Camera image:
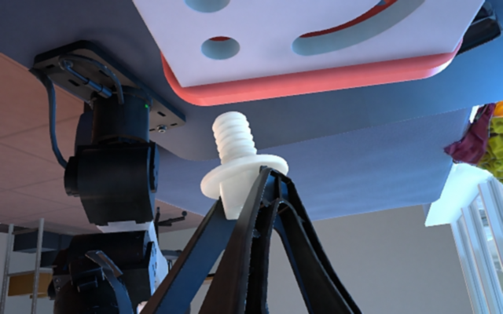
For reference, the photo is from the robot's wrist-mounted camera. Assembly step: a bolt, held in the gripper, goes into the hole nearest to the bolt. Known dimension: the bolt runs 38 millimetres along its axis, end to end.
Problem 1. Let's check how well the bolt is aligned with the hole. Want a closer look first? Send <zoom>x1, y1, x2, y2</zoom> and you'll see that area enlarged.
<zoom>120, 0, 340, 220</zoom>
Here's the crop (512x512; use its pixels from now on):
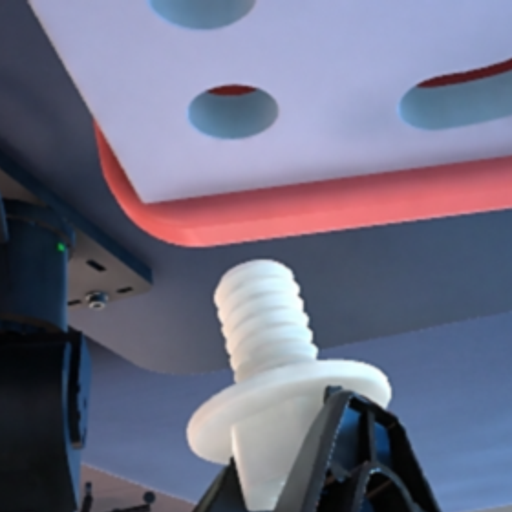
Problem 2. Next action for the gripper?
Tilt the bolt's rear end 9 degrees left and 5 degrees farther from the camera, pivoting on its leading end. Move the bolt 1.2 mm left and 8.8 mm closer to the camera. Then slide it straight in.
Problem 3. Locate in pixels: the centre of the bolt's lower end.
[252, 276]
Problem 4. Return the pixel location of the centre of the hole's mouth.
[233, 113]
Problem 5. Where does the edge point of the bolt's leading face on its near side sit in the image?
[250, 256]
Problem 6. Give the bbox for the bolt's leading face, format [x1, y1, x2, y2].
[215, 255, 289, 297]
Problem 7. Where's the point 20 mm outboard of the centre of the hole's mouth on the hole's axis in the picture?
[241, 217]
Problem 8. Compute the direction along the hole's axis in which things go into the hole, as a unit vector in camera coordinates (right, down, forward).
[-0.09, -0.94, 0.34]
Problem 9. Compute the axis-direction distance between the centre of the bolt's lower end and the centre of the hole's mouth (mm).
26.7 mm
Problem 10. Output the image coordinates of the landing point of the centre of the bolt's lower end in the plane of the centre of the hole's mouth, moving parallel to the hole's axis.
[242, 142]
